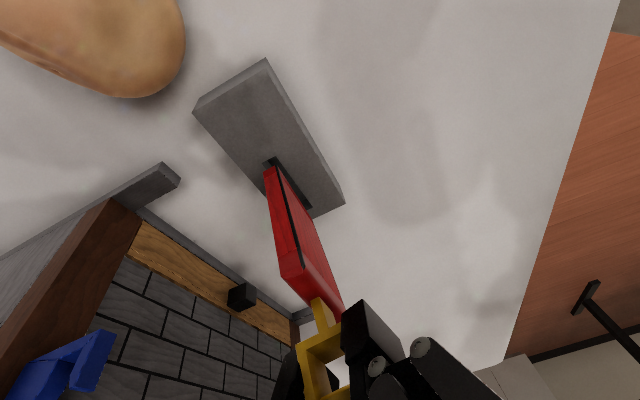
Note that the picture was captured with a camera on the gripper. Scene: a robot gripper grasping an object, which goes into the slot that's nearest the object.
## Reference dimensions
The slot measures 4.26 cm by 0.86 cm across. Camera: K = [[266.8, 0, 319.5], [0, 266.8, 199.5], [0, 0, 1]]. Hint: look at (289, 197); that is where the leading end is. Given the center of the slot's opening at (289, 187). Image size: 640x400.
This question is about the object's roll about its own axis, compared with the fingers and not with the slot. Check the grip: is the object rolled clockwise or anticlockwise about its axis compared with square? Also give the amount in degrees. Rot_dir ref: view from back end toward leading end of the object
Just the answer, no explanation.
15° clockwise

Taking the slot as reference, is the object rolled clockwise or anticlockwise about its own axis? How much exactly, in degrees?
3° clockwise

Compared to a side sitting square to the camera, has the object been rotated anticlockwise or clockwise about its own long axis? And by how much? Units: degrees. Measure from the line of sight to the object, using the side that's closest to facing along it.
15° anticlockwise

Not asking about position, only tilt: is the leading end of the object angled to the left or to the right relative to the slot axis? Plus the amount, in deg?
6° left

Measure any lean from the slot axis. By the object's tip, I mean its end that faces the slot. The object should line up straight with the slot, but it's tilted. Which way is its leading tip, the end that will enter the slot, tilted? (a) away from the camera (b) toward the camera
a

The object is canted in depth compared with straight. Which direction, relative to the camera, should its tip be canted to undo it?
Toward the camera
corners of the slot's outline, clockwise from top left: (261, 163), (275, 155), (313, 207), (300, 213)
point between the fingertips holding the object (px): (339, 347)
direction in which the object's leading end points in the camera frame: [-0.25, -0.55, 0.79]
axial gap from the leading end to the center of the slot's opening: 0.9 cm
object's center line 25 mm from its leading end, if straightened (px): (292, 230)
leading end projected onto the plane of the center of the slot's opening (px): (288, 187)
